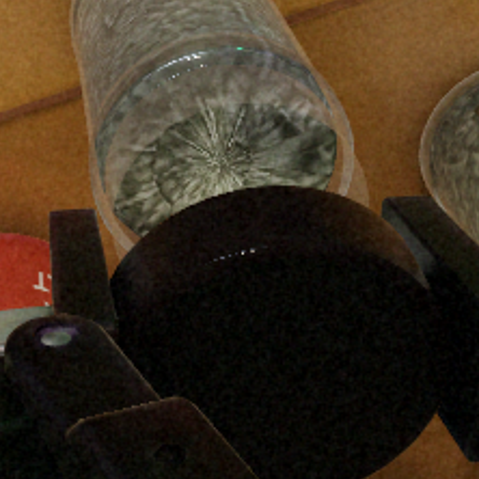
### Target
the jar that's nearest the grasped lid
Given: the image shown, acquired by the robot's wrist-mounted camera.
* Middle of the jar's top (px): (224, 173)
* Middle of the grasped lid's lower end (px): (259, 319)
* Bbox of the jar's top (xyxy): [94, 52, 354, 282]
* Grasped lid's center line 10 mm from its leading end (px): (275, 370)
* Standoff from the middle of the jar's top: 35.6 mm
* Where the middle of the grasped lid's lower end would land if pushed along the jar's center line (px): (215, 189)
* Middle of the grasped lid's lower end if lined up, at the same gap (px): (270, 301)

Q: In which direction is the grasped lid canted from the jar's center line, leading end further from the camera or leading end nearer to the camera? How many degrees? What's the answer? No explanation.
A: Nearer, 4°

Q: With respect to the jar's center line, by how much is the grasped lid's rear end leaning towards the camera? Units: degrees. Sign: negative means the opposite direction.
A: -4

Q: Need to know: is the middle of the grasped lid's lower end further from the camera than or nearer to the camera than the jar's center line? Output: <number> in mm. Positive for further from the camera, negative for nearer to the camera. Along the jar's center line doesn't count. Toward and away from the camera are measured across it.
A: 2.5

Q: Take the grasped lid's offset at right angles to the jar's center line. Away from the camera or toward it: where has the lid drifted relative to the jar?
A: Away from it

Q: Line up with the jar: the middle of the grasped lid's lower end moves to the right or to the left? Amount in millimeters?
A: Right, 2.2 mm

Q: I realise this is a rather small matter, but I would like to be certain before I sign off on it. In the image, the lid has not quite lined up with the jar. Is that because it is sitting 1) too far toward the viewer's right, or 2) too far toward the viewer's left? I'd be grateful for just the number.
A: 2
